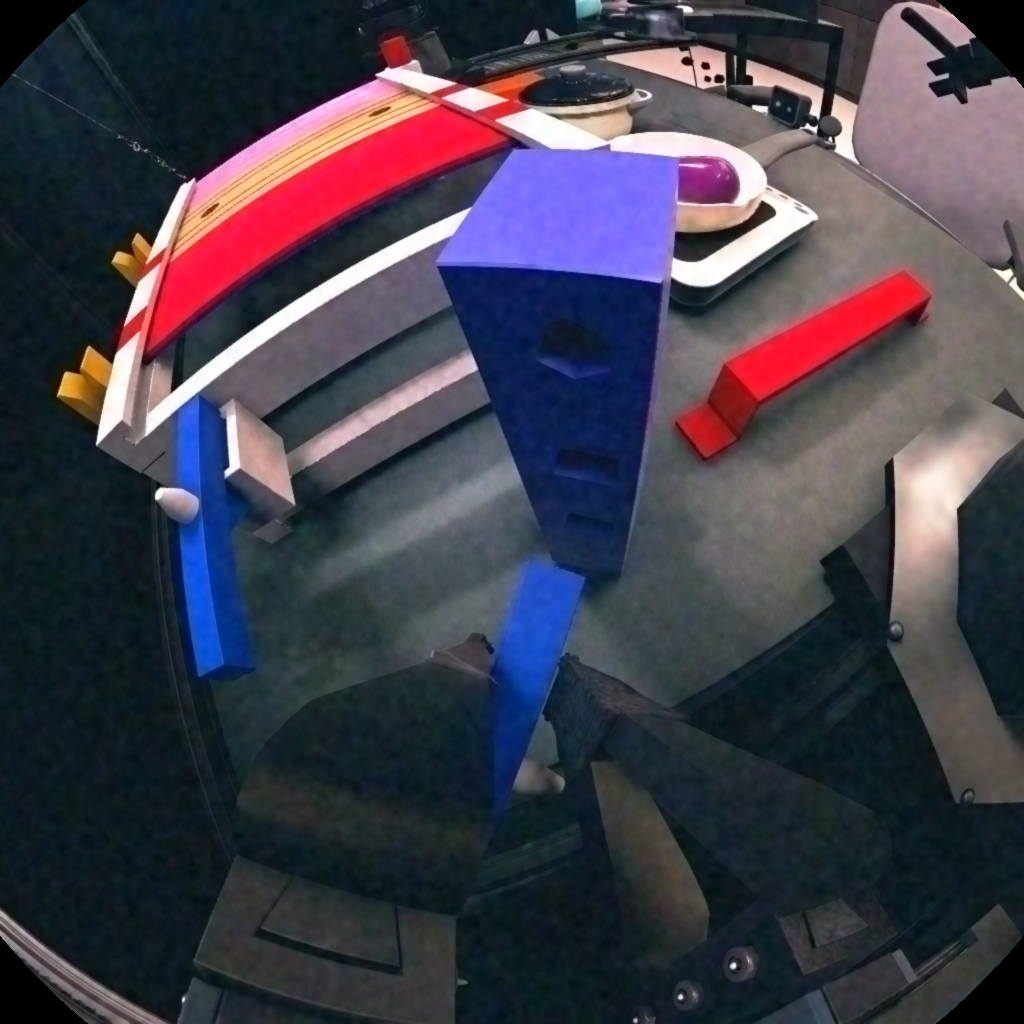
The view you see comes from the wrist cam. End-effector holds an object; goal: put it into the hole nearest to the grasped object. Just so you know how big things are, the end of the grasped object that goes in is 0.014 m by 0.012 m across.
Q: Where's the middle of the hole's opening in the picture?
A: [583, 467]
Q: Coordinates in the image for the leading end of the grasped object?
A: [554, 568]
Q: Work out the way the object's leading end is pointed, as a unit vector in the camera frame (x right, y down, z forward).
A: [0.32, -0.93, 0.19]
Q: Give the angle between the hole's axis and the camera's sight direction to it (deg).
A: 65°
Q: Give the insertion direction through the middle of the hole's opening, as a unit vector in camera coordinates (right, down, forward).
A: [0.30, -0.91, 0.30]
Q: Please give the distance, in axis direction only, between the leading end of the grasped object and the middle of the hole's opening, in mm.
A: 24.1 mm
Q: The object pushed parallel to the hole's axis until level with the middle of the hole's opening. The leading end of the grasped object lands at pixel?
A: [578, 483]
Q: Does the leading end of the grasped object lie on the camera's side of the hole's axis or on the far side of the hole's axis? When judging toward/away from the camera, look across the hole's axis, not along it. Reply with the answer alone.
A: Far side
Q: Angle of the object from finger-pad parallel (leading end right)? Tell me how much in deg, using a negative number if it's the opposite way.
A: 3
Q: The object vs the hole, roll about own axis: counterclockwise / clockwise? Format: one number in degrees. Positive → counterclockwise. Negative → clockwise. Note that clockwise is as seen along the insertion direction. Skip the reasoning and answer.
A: -19
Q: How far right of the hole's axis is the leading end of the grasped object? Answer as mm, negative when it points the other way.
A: 0.0
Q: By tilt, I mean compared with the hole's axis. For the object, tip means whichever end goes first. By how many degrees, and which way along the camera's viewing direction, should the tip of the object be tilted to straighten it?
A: 6° away from the camera
